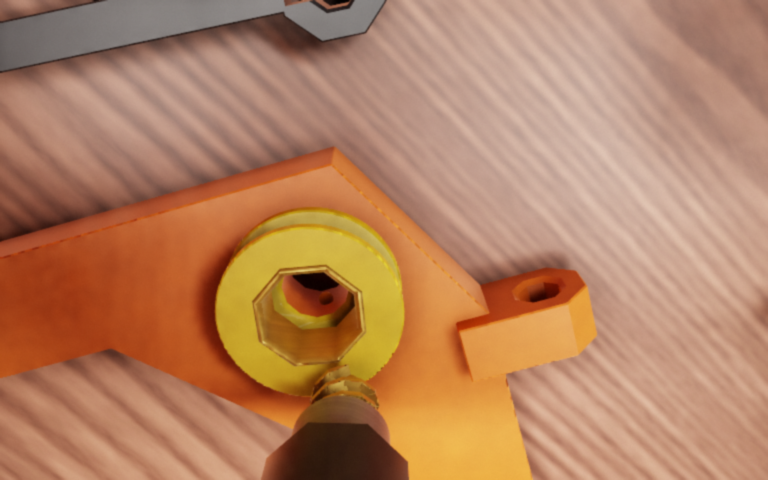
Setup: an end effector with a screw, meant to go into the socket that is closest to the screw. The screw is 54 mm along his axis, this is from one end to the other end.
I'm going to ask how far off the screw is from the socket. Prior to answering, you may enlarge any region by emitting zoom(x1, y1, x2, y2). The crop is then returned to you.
zoom(180, 120, 540, 480)
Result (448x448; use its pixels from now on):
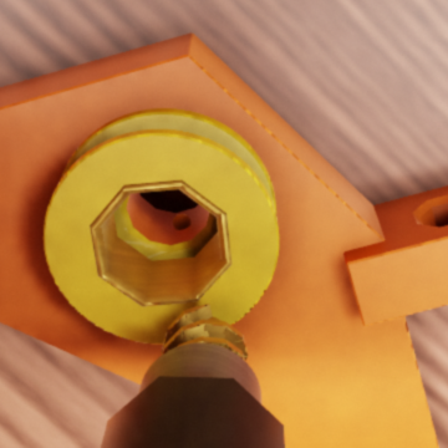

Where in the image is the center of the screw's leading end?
(205, 339)

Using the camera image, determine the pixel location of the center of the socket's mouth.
(161, 246)

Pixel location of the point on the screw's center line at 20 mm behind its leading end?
(198, 416)

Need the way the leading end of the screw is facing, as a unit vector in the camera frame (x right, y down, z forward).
[-0.01, -0.28, 0.96]

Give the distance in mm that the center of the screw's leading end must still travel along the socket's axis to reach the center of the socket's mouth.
2 mm

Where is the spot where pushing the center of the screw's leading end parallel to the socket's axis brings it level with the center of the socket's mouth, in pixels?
(206, 332)

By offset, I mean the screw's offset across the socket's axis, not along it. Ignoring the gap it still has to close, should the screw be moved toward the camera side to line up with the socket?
Yes

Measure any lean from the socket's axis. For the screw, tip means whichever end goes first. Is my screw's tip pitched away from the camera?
Yes.
